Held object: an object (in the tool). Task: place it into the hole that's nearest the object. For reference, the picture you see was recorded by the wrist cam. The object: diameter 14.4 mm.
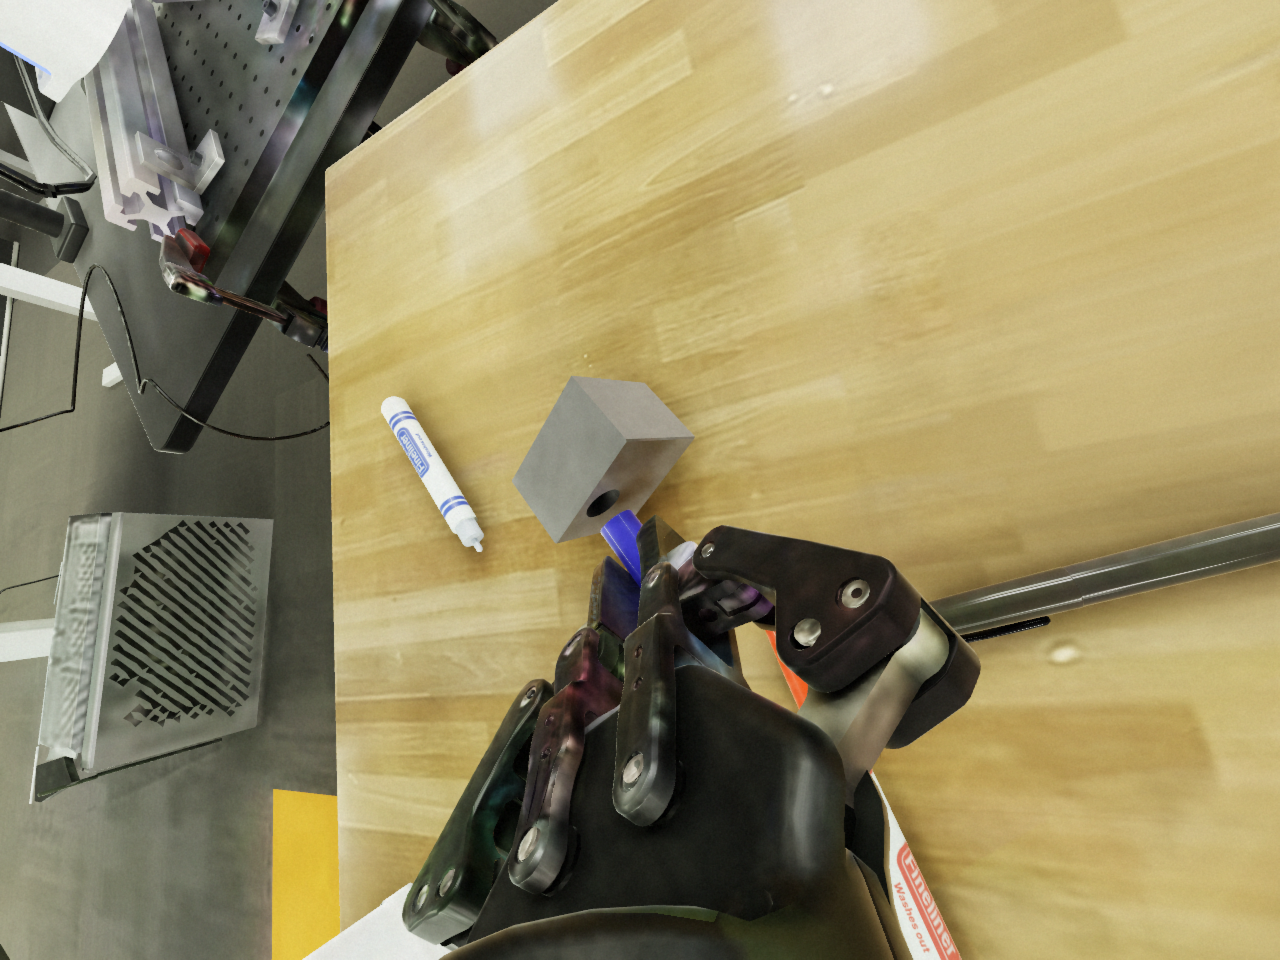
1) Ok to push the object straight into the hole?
Not yet. Tilt the object's rear end 7° towards the camera, pivoting on its leading end. Move the object 3.4 mm towards the camera. Then push it straight in.
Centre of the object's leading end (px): (615, 521)
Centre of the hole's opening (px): (603, 503)
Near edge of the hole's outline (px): (598, 496)
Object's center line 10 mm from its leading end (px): (631, 542)
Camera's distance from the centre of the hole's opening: 19.5 cm
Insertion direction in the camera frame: [-0.59, -0.71, 0.39]
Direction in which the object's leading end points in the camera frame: [-0.59, -0.76, 0.28]
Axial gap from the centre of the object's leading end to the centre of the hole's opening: 7.5 mm
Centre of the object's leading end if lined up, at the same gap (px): (614, 518)
